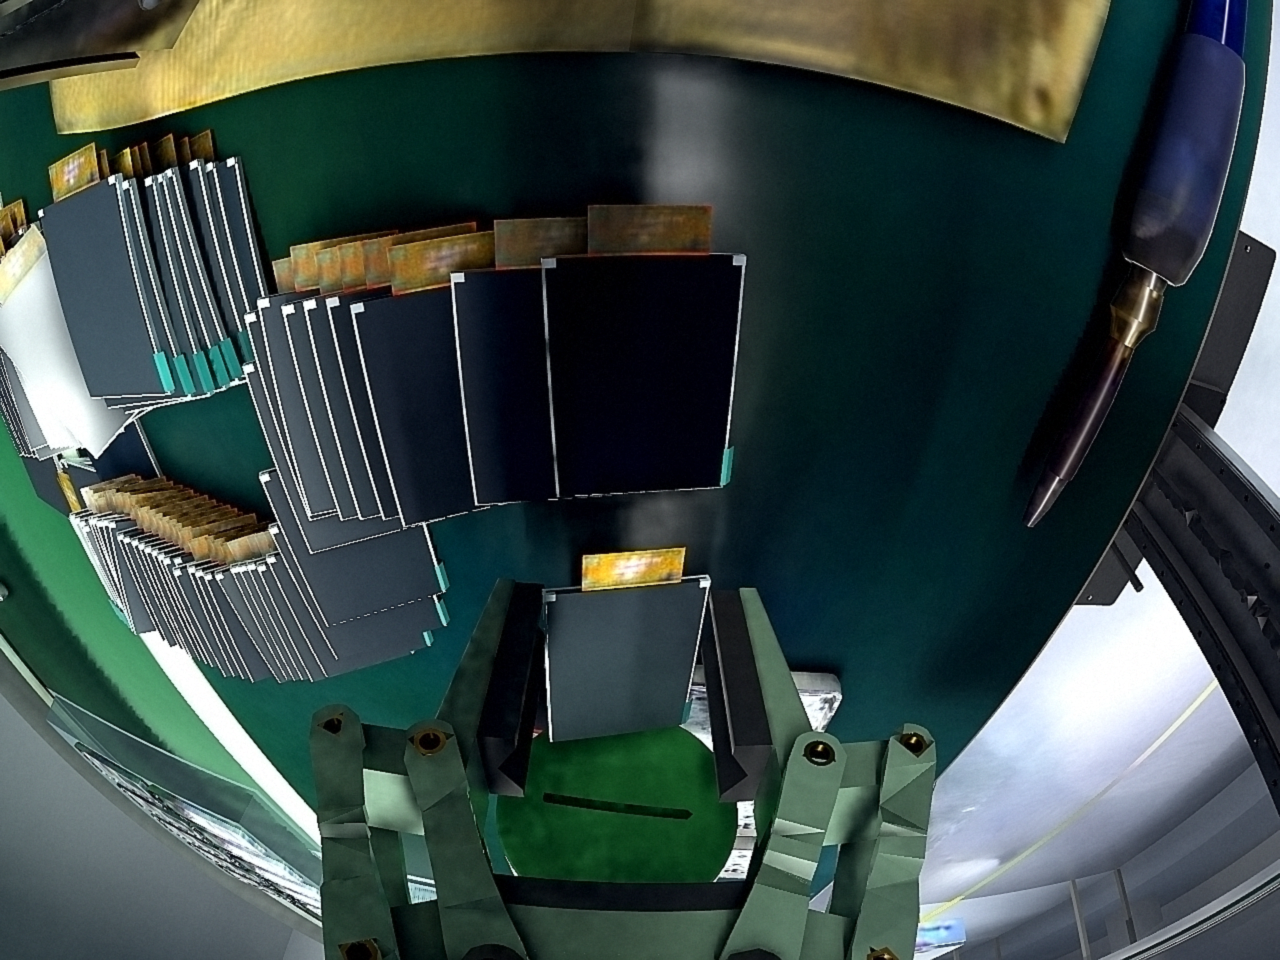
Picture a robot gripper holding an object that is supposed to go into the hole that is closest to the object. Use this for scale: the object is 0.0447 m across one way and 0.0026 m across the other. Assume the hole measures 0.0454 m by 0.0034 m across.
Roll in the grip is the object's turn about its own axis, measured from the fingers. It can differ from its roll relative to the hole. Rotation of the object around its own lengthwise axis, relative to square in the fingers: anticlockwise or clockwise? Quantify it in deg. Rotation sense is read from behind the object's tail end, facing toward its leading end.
13° anticlockwise

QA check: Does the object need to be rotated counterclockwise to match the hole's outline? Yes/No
No

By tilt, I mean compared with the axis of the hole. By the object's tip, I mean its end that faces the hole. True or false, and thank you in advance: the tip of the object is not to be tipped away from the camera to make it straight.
False

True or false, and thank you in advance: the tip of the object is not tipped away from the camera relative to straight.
True

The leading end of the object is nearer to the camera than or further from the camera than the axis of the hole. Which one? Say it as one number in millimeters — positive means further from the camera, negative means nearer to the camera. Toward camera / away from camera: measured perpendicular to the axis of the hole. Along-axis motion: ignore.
23.6

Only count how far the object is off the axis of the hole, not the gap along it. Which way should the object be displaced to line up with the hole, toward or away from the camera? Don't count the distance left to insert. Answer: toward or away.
toward

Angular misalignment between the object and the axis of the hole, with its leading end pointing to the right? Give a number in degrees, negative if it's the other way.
0

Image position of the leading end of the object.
(620,732)

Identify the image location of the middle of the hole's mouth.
(617,807)

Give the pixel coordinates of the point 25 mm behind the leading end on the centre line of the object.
(623,681)

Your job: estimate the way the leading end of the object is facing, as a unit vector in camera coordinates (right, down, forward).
[-0.06, 0.87, 0.48]

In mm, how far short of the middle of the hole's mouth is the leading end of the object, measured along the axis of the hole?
6.3 mm

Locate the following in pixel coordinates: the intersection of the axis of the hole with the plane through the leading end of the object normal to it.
(617,799)

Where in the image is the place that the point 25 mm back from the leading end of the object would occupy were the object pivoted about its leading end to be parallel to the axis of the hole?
(622,688)

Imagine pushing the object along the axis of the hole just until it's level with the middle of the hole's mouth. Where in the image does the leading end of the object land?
(620,742)
